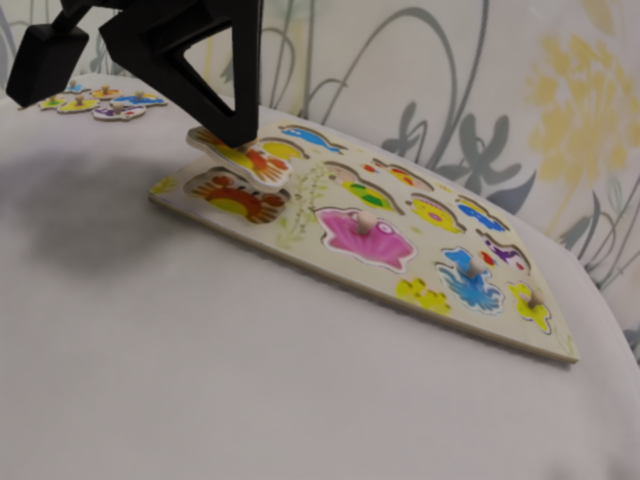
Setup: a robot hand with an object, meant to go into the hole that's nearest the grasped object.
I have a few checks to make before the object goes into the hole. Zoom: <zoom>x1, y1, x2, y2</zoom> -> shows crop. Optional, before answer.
<zoom>110, 100, 340, 330</zoom>
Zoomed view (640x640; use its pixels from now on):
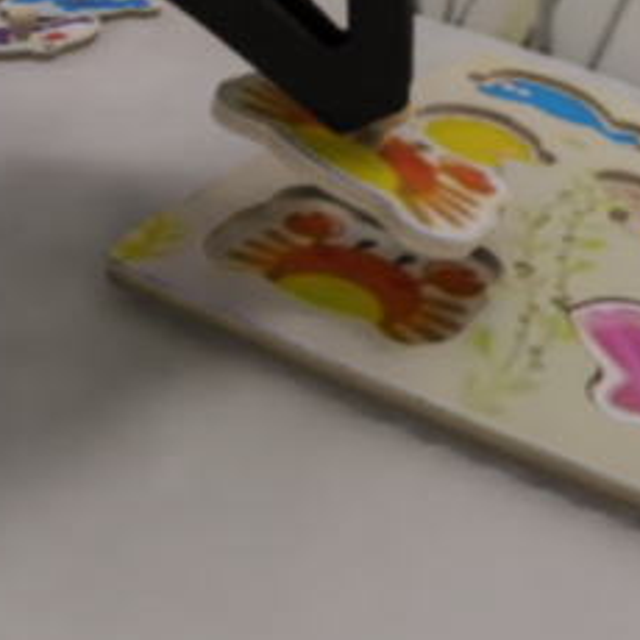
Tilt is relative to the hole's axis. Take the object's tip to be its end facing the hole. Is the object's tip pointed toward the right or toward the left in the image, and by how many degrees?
Toward the left, 15°
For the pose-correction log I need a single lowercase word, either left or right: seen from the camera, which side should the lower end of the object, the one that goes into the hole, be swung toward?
right
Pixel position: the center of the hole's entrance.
(356, 252)
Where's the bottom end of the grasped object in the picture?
(364, 157)
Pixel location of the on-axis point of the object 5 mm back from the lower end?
(374, 135)
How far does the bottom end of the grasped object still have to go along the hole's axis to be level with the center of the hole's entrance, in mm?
21.4 mm
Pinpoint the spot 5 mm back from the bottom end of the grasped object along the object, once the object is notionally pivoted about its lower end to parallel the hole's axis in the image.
(368, 133)
